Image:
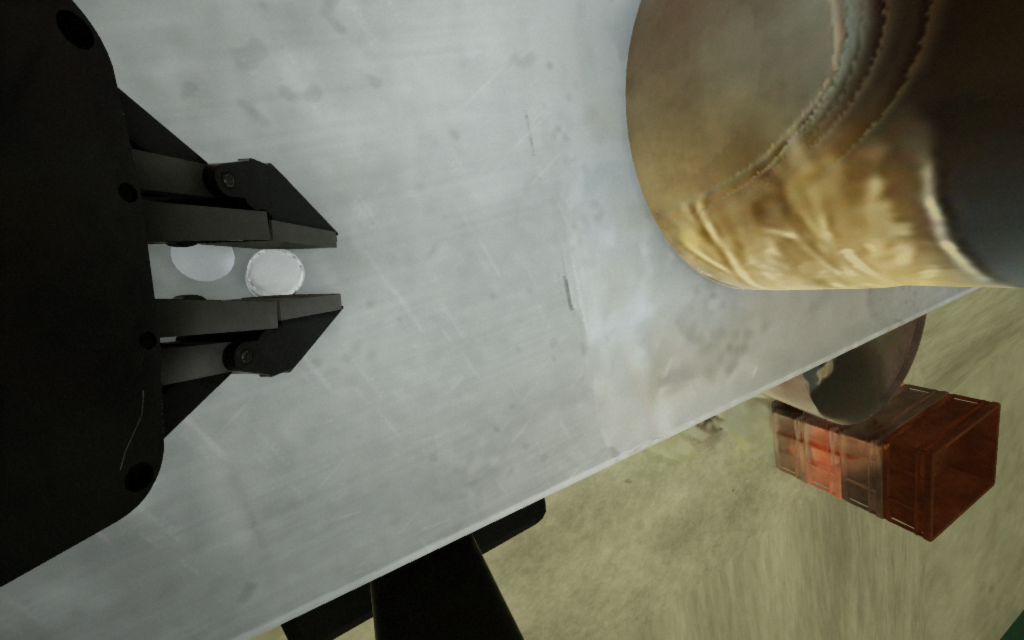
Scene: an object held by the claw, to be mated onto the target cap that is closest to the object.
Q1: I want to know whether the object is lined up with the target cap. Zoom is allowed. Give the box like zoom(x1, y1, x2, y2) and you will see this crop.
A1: zoom(190, 210, 330, 350)
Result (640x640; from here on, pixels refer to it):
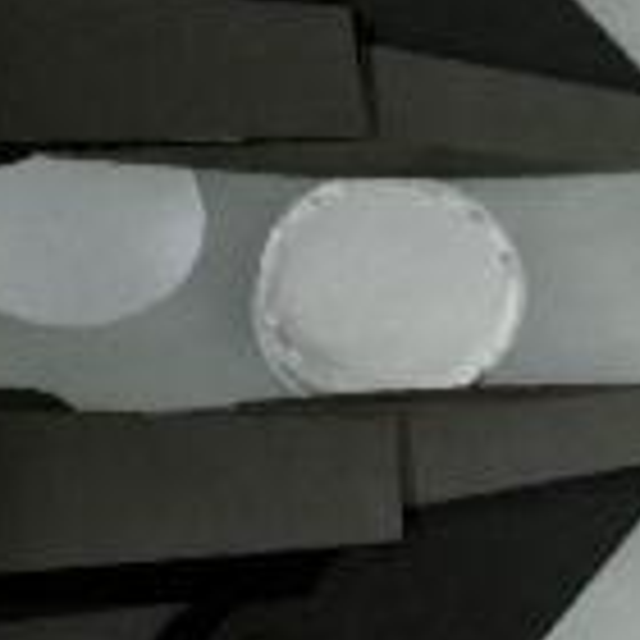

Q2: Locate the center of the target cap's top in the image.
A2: (379, 315)

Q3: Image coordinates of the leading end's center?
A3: (397, 286)

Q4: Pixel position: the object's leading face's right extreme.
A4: (524, 284)

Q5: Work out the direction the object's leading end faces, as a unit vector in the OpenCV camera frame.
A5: [-0.45, -0.14, 0.88]

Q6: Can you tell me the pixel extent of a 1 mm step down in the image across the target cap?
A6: 11.4

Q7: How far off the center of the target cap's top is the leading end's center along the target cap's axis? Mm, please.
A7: Unclear from nearly end-on: about 1 to 21 mm. A side view would settle it.

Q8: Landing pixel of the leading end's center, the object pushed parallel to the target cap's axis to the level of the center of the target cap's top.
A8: (407, 284)

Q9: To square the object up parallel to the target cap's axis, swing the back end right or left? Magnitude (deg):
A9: Can't tell exactly from this view: somewhere between 10 degrees left and 19 degrees right. A closer look or another angle would help.

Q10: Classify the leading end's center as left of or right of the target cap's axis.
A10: Right

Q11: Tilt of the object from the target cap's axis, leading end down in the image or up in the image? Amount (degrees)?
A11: Hard to tell from this view: somewhere between 26 degrees up and 6 degrees down. A closer look or another angle would help.

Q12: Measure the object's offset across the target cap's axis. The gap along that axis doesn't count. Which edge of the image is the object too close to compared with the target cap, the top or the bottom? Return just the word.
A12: top

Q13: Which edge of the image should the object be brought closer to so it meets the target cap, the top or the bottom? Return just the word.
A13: bottom

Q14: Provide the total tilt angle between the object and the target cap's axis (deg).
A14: 3
